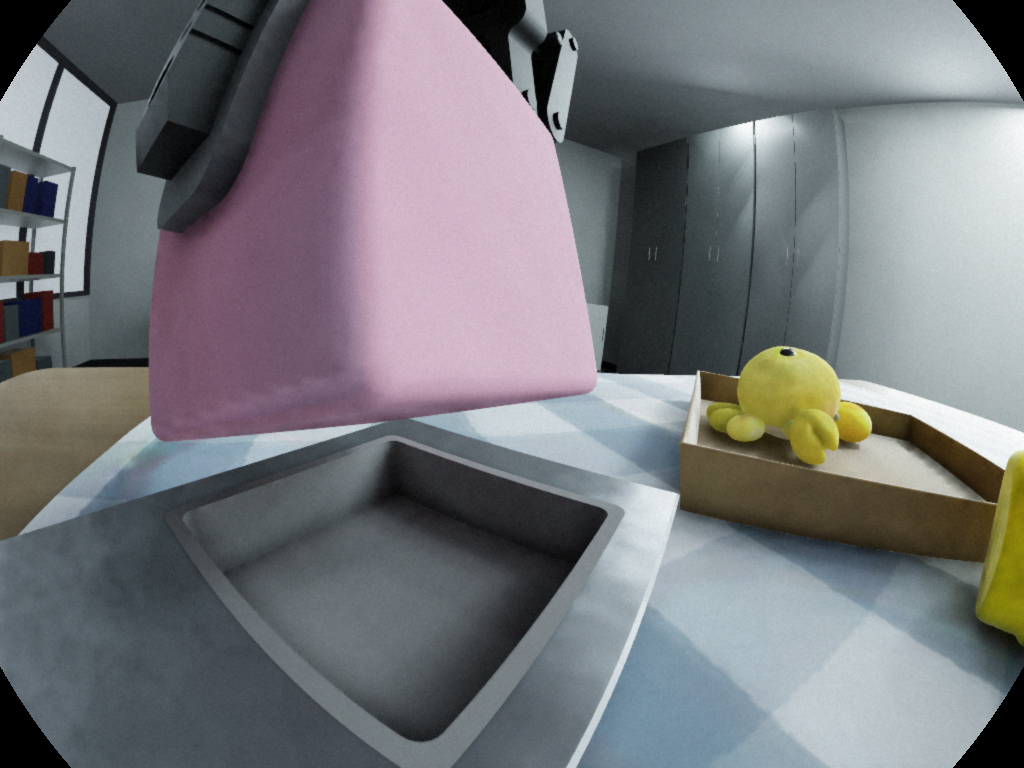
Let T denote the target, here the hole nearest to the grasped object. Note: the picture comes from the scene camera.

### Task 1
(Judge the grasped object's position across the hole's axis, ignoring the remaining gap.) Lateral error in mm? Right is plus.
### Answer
-3 mm
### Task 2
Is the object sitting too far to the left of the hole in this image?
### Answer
Yes
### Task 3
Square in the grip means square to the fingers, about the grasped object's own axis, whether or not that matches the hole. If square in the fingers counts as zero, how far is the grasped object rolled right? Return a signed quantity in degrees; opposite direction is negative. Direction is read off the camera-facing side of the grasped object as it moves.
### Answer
1
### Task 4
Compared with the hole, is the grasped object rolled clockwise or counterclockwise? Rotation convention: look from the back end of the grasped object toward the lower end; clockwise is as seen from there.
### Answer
counterclockwise
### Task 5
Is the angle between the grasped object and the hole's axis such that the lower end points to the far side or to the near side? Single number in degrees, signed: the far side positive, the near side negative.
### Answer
-20
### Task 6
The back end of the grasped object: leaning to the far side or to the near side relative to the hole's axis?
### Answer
far side
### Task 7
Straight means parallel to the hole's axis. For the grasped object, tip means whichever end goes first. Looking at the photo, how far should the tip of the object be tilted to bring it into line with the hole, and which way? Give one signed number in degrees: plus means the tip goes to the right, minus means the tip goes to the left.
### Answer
-7°
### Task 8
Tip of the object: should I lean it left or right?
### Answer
Left.
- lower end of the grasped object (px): [375, 420]
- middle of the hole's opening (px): [396, 525]
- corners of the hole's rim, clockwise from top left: [178, 514], [392, 439], [611, 510], [425, 752]
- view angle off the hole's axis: 57°
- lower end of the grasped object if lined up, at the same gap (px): [395, 420]
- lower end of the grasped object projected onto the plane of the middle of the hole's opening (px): [378, 525]
